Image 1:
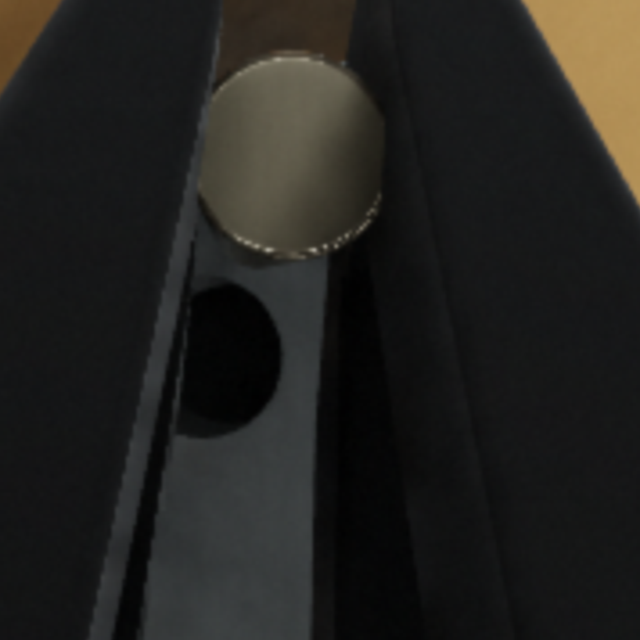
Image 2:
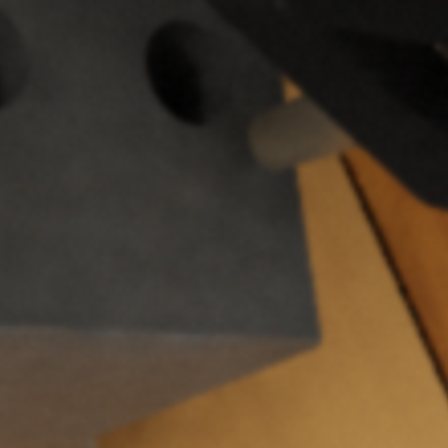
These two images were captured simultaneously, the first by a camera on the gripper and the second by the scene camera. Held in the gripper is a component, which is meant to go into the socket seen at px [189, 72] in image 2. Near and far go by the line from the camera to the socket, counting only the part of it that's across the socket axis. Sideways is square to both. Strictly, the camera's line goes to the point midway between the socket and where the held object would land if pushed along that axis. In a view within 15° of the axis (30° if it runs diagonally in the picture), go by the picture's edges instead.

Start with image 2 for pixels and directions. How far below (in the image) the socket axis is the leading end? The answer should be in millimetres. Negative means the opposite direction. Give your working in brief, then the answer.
Leading end at [271, 141], socket at [189, 72]
Gap along the axis ≈ 3.6 mm
Pushed straight in, it lands at [243, 153]
Its miss has a component of 96.2 px toward the bottom of the picture
Scale that way ≈ 12.21 px/mm
Offset = 96.2 / 12.21 = 7.9 mm
So: +7.9

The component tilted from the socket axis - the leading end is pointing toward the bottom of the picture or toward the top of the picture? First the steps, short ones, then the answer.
Leading end at [271, 141]
10 mm back along its center line: [348, 113]
If it were straight, that would be at [350, 104]
The difference has a component of 7.6 px toward the bottom of the picture
At about 12.5 px/mm, that's 7.6 / 12.5 = 0.6 mm
Its back end leans asin(0.6 / 10) = 3° that way, so its leading end points toward the top of the picture
So: up

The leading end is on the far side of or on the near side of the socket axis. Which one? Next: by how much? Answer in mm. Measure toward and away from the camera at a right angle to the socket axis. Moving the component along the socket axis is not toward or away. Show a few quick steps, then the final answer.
Leading end at [271, 141], socket at [189, 72]
Gap along the axis ≈ 3.6 mm
Pushed straight in, it lands at [243, 153]
Its miss has a component of 14.6 px to the far side
Scale that way ≈ 8.81 px/mm
Offset = 14.6 / 8.81 = 1.7 mm
So: far side, 1.7 mm
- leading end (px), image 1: [257, 222]
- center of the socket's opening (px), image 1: [200, 356]
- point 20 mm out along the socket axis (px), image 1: [167, 359]
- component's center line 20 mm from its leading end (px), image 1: [271, 195]
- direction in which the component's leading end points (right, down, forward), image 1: [0.02, 0.07, 1.00]
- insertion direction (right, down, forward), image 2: [-0.60, 0.21, 0.77]
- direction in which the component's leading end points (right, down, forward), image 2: [-0.58, 0.13, 0.80]
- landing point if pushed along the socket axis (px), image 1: [261, 225]
